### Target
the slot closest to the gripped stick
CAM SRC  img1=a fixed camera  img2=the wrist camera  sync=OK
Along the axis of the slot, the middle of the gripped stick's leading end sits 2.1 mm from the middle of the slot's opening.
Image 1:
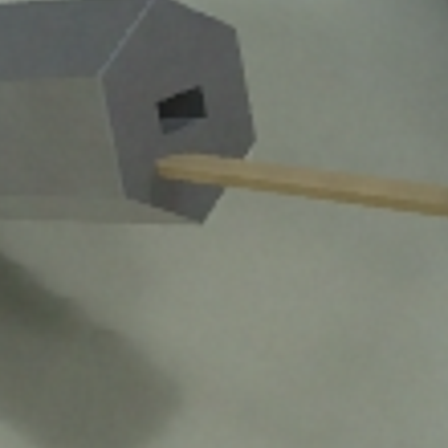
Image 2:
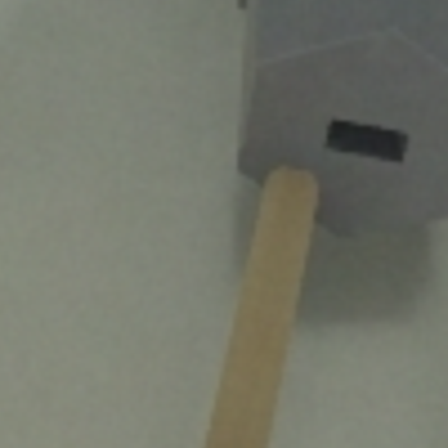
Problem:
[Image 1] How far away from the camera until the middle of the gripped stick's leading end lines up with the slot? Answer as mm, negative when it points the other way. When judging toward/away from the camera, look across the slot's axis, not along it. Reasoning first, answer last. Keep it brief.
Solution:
Image 1: leading end at (165, 163), slot at (182, 110)
Image 2: leading end at (295, 174), slot at (367, 141)
Let g be the gap along the axis, d the offset away from image 1's camera, and s the offset downward in image 1
s ≈ 6.4 mm
In image 1 it looks -2.1 mm out along the axis: 0.74 g + 0.67 d - 0.01 s = -2.1
In image 2 it looks -7.7 mm across the axis (right is positive): 0.88 d - 0.47 s = -7.7
Solving: g = 2.1 mm, d = -5.3 mm
Final answer: 5.3
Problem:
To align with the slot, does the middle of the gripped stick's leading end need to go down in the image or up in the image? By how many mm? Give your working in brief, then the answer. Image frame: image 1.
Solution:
Leading end at (165, 163), slot at (182, 110)
Gap along the axis ≈ 2.1 mm
Pushed straight in, it lands at (152, 163)
Its miss has a component of 53.0 px down in the image
Scale that way ≈ 8.31 px/mm
Offset = 53.0 / 8.31 = 6.4 mm
Final answer: up, 6.4 mm
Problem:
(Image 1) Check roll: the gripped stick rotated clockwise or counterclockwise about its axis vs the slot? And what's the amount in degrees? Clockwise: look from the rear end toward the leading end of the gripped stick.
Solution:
0 deg
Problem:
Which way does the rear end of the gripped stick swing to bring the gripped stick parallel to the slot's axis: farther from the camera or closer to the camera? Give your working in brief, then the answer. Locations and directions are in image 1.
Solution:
If it were straight, the gripped stick would be seen about 47° from end-on
It's seen about 43° from end-on
Its rear end leans 47 - 43 = 4° closer to the camera, so its leading end points farther from the camera
Final answer: farther
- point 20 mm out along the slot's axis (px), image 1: (311, 107)
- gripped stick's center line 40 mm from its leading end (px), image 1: (423, 198)
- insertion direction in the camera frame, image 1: [-0.74, -0.05, 0.67]
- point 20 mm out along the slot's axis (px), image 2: (371, 253)
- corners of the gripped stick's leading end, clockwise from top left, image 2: (274, 164), (318, 175), (316, 183), (272, 173)
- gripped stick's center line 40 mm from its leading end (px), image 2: (237, 440)
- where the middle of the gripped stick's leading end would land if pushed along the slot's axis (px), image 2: (295, 163)
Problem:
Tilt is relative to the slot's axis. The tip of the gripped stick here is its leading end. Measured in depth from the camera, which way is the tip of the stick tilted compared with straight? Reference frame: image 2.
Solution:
Toward the camera
